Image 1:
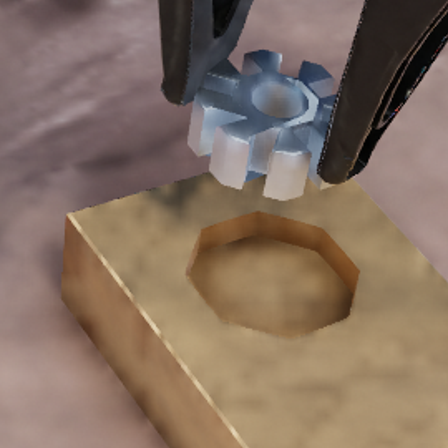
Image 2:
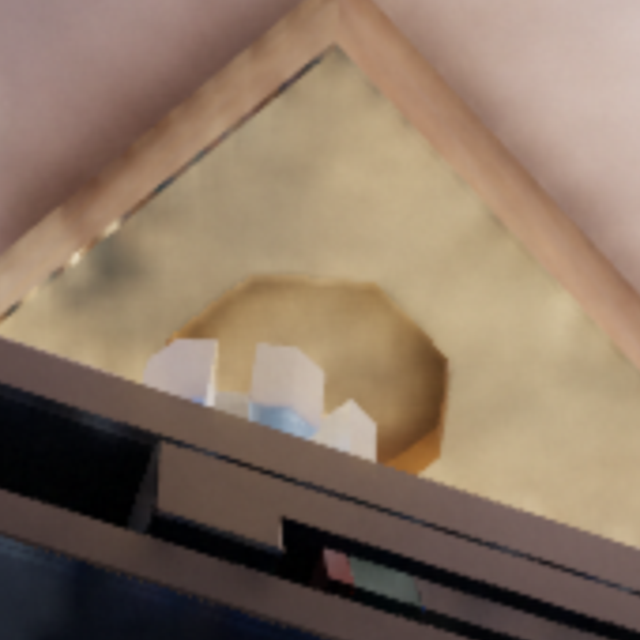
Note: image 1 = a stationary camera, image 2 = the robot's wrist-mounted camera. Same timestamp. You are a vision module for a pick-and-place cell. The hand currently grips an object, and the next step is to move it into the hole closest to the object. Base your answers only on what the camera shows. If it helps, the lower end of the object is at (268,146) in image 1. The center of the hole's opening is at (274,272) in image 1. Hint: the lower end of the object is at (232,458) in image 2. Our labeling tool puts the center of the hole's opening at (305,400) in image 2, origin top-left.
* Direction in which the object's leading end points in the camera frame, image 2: [0.07, -0.48, 0.88]
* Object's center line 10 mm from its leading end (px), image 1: (276,107)
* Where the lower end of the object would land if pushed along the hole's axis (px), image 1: (250,238)
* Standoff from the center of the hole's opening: 25.4 mm
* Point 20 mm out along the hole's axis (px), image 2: (294,496)
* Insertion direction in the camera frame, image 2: [0.07, -0.47, 0.88]
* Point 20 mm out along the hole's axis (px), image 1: (289,201)
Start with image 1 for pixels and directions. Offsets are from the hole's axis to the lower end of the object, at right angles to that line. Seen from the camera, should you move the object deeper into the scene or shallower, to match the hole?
Shallower
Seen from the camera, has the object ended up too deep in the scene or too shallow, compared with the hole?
Too deep
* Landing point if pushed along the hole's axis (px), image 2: (252,338)
